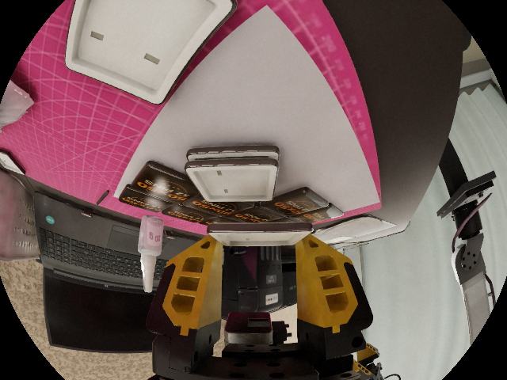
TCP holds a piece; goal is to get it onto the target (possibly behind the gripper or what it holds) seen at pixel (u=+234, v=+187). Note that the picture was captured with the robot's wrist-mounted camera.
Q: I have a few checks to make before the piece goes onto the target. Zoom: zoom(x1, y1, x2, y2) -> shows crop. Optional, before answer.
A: zoom(110, 100, 350, 340)
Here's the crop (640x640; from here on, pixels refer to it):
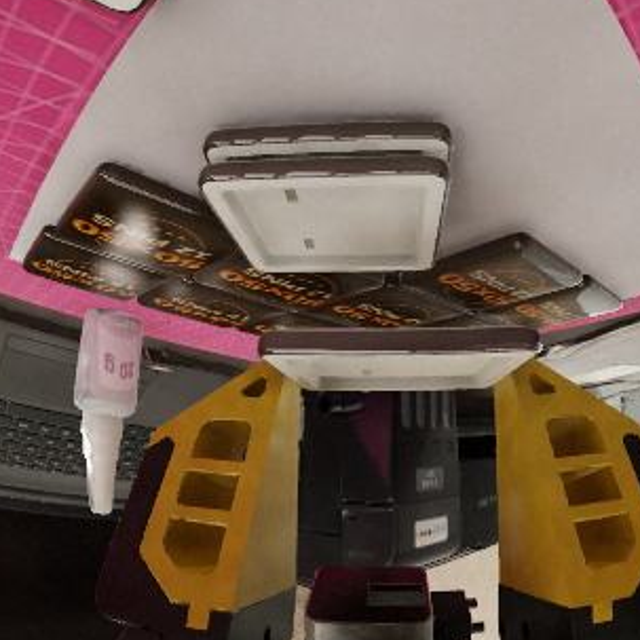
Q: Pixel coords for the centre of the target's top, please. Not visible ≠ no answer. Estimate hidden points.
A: [332, 234]
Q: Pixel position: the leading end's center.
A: [398, 348]
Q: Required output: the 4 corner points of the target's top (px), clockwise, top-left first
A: [189, 180], [455, 172], [434, 272], [254, 274]
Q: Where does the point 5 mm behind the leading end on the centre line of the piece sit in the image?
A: [398, 371]
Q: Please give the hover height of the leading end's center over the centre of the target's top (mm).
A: 26.0 mm
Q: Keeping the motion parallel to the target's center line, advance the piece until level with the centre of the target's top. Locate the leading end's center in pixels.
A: [396, 239]
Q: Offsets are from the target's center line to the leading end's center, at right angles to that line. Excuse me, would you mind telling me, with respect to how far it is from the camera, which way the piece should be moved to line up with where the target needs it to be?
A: Nearer the camera
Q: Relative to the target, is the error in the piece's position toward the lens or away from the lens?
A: Away from the lens
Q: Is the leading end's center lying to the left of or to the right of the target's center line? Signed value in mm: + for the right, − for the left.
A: +14.8
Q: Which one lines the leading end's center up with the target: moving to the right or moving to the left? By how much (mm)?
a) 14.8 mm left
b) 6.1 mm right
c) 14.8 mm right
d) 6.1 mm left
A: a
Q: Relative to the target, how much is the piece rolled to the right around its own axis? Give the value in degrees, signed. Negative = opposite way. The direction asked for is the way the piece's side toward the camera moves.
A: 0
